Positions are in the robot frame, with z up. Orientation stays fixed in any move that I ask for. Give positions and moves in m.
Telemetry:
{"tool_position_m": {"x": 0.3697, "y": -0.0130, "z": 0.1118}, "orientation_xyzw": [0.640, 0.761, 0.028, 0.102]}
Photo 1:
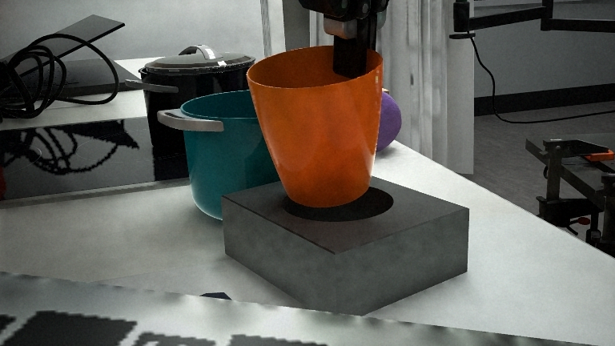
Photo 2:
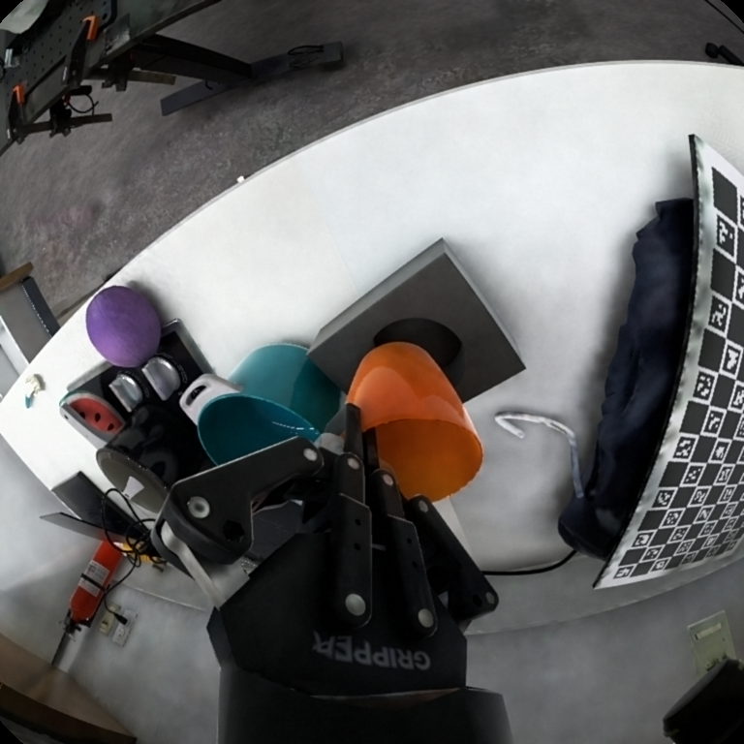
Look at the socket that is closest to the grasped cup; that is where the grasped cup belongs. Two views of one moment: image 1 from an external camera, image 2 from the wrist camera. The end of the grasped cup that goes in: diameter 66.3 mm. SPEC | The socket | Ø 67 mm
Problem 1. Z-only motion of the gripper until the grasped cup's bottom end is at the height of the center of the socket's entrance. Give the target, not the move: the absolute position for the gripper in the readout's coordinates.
{"x": 0.3697, "y": -0.0130, "z": 0.1073}
